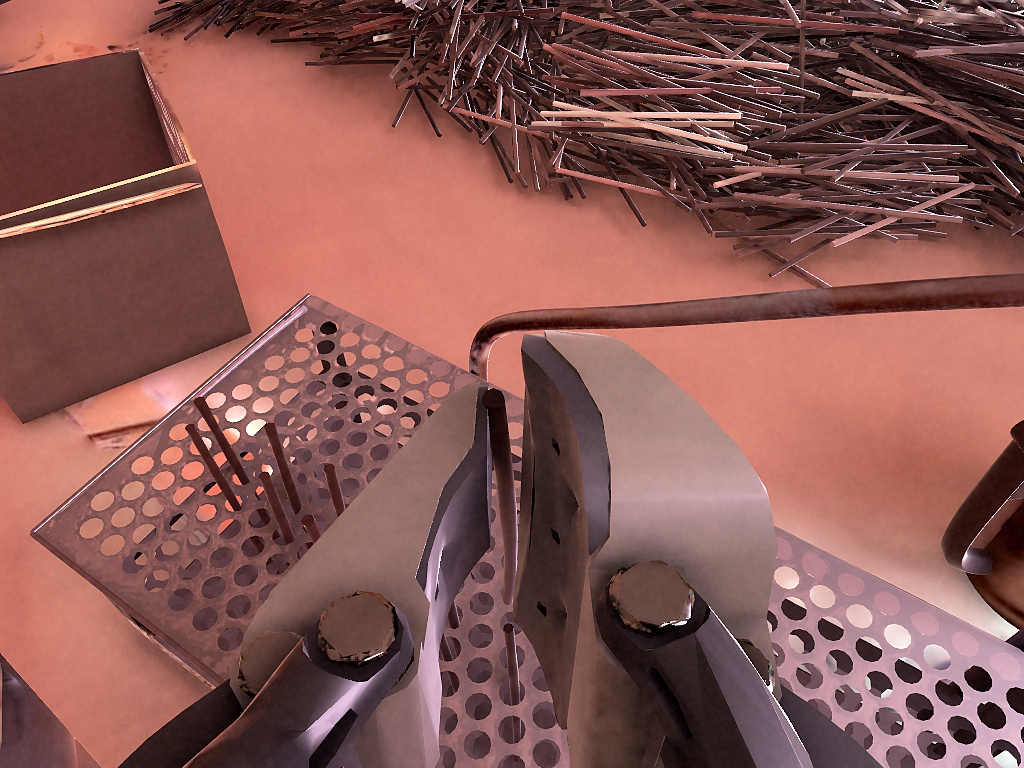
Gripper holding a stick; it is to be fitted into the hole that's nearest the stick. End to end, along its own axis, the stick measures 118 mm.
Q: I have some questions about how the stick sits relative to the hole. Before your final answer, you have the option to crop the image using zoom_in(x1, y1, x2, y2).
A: zoom_in(410, 450, 650, 690)
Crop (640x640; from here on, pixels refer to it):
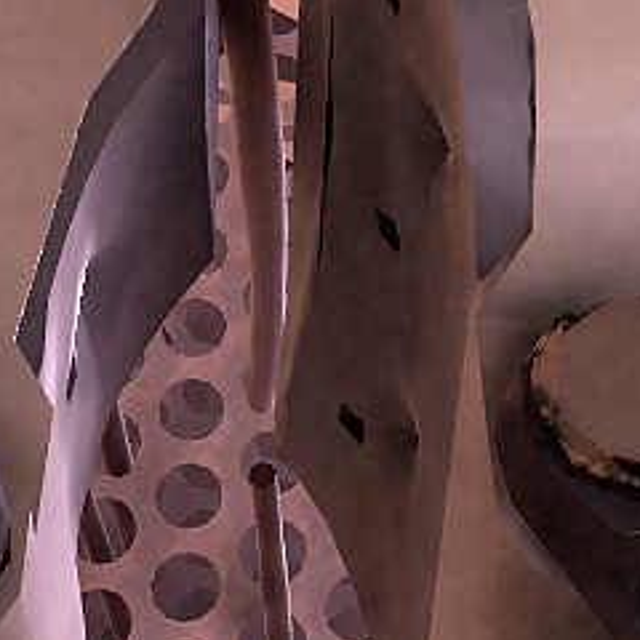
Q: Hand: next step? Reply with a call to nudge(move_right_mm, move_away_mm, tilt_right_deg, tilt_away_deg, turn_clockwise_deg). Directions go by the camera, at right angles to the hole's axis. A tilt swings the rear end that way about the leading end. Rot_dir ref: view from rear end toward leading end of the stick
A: nudge(0.1, 1.6, 0, 12, 0)
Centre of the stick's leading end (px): [262, 399]
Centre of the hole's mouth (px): [272, 551]
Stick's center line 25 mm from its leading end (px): [257, 333]
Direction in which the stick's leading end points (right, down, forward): [0.01, 0.47, 0.88]
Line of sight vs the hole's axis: 21°
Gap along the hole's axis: 44 mm
